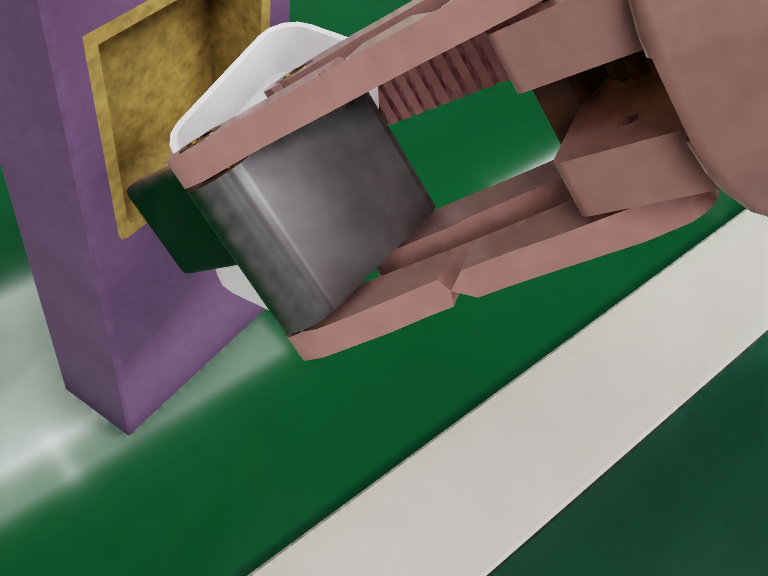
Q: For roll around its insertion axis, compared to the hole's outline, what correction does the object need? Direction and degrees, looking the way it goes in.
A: Clockwise 10°
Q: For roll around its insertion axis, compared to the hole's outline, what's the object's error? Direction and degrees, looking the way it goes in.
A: Counterclockwise 10°
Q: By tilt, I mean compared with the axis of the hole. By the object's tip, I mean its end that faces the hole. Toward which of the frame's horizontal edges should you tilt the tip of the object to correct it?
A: Toward the top edge
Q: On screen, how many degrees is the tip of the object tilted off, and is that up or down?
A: 7°, down
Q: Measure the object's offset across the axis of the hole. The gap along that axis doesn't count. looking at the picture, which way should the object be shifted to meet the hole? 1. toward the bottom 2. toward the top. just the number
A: 2
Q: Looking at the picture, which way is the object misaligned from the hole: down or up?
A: Down
